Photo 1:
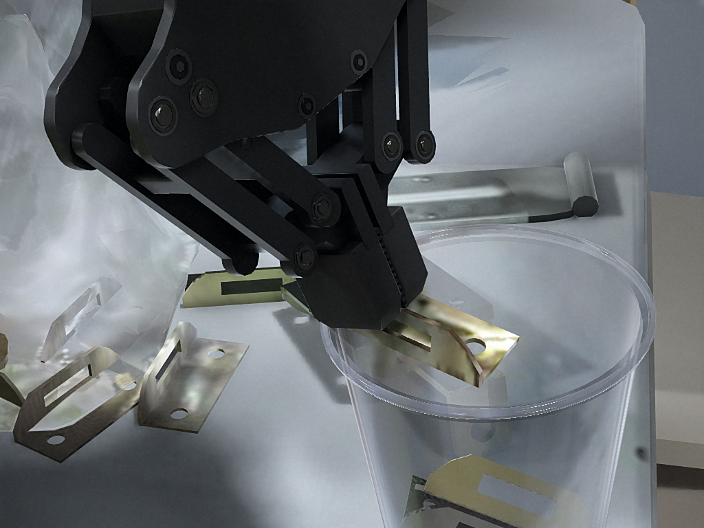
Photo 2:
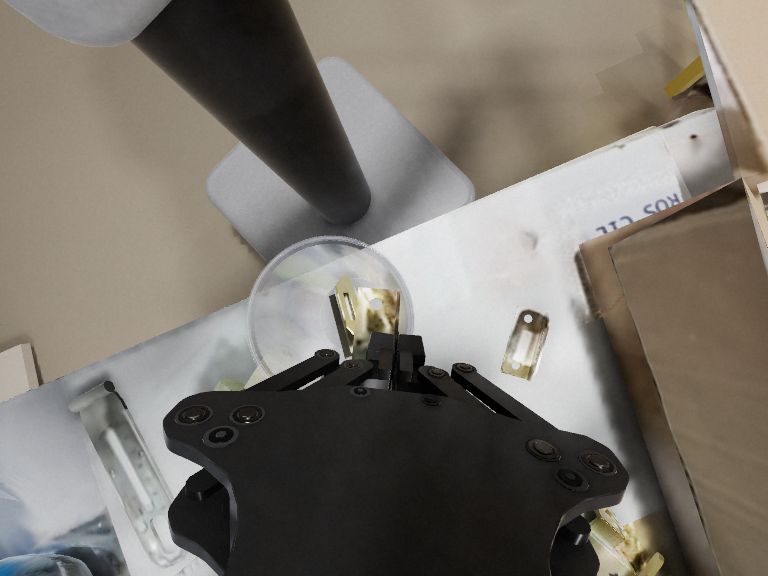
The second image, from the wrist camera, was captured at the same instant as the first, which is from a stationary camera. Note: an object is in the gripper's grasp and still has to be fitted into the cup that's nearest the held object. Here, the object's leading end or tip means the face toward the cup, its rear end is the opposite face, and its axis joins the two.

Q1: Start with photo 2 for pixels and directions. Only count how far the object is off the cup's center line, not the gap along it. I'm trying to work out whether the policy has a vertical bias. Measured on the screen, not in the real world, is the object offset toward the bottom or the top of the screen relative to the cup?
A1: Bottom
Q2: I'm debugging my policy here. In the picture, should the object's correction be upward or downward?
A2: Upward
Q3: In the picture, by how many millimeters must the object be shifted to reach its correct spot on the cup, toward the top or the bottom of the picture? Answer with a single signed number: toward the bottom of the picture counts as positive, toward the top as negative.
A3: -6.8 mm
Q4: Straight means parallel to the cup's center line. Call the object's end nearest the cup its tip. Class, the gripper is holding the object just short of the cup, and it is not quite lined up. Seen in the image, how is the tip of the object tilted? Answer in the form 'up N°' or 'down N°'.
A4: down 8°
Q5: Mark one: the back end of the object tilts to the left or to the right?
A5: right
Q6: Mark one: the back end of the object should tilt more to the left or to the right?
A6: left
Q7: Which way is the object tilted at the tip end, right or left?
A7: Left
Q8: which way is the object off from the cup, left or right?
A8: right
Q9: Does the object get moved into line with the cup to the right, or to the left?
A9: left
